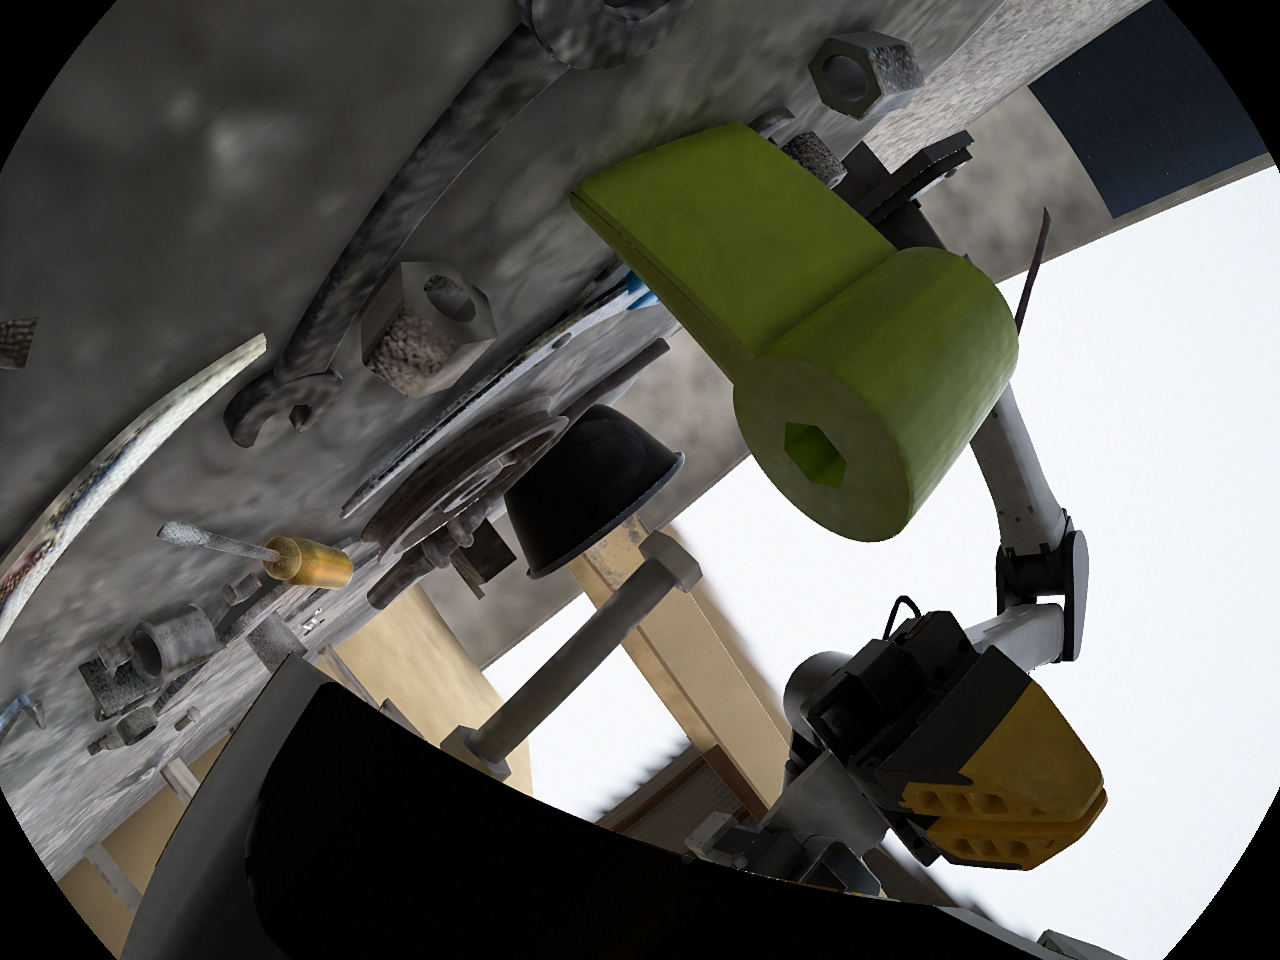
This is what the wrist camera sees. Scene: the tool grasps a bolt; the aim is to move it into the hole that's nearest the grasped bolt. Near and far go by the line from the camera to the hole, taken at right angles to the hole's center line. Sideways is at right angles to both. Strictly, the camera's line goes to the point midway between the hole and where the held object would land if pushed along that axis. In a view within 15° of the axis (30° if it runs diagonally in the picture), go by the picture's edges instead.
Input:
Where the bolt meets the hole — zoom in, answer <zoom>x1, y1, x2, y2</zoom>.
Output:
<zoom>350, 240, 890, 780</zoom>
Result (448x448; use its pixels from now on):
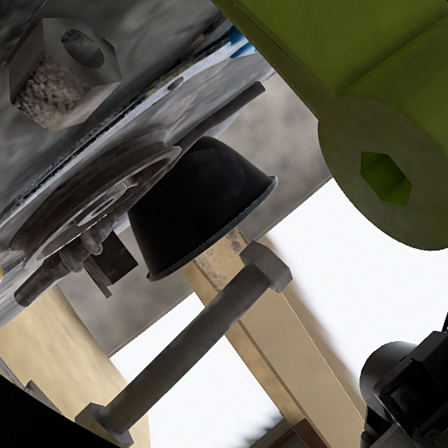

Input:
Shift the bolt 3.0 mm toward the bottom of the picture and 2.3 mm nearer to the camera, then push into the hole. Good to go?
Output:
No. Swing the bolt's rear end 6.8° toward the top of the picture, pivoting on its leading end. Then make that move, and guide it straight in.
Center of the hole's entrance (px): (384, 179)
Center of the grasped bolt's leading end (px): (272, 259)
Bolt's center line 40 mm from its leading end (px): (127, 408)
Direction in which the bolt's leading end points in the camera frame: [0.68, -0.68, 0.27]
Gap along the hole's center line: 29.1 mm
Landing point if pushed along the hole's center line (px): (371, 172)
